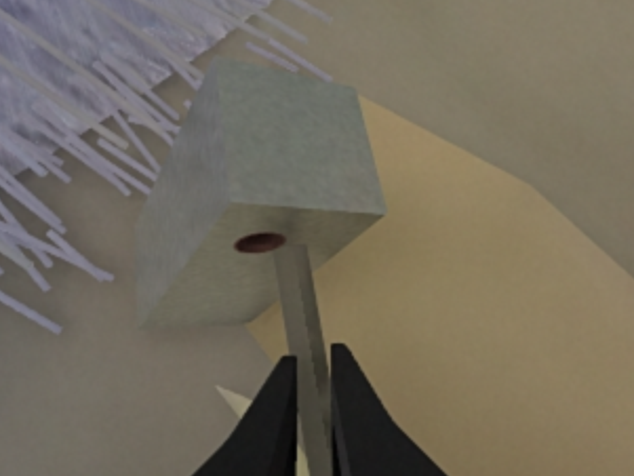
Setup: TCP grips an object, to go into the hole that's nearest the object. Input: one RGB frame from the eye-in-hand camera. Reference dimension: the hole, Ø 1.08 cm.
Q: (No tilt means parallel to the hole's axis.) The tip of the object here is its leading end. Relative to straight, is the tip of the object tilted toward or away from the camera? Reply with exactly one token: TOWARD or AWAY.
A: TOWARD
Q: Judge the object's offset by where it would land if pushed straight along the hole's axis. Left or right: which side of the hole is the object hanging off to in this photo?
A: right
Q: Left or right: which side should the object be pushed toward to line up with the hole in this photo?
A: left
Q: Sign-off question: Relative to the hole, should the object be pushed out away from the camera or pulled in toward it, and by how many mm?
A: Out away from the camera, 3 mm
